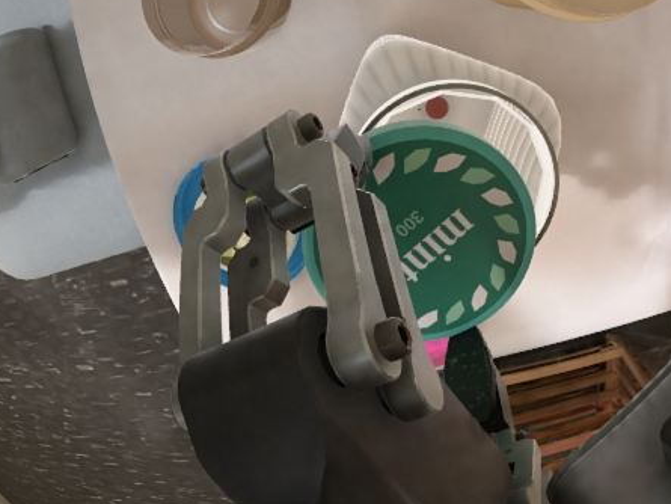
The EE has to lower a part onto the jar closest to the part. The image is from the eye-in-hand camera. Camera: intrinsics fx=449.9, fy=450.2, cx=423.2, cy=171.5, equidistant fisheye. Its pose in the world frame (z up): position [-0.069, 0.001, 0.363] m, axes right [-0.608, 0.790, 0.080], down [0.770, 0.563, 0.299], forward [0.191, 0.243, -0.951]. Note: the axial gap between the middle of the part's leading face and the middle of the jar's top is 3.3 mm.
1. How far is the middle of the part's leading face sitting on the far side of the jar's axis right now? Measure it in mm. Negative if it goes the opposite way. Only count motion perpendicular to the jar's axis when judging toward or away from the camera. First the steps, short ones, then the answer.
Leading end at (418, 232), jar at (455, 194)
Gap along the axis ≈ 3.3 mm
Pushed straight on, it lands at (418, 229)
Its miss has a component of 23.1 px further from the camera
Scale that way ≈ 2.36 px/mm
Offset = 23.1 / 2.36 = 9.8 mm
=> 9.8
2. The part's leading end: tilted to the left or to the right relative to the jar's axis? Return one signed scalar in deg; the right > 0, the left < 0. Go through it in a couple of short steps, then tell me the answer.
Leading end at (418, 232)
10 mm back along its center line: (421, 243)
If it were straight, that would be at (420, 244)
The difference has a component of 0.7 px to the right
At about 2.73 px/mm, that's 0.7 / 2.73 = 0.3 mm
Its rear end leans asin(0.3 / 10) = 2° that way, so its leading end points to the left
=> -2
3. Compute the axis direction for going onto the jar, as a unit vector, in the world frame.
[0.00, 0.00, -1.00]
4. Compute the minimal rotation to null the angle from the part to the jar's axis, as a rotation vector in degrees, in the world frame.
[0, 2, 0]
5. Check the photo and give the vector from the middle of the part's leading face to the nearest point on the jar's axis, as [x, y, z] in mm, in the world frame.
[-19.8, 2.8, 0.0]
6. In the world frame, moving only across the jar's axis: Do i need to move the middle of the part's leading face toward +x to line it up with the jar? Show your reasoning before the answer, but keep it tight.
Move to the right ≈ 17.5 mm, along [-0.79, 0.61, 0.00]
Move further from the camera ≈ -9.8 mm, along [0.61, 0.79, 0.00]
x: 17.5 × -0.79 + -9.8 × 0.61 = -19.8 mm
=> no
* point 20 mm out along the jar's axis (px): (463, 215)
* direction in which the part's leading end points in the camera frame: [-0.10, -0.27, 0.96]
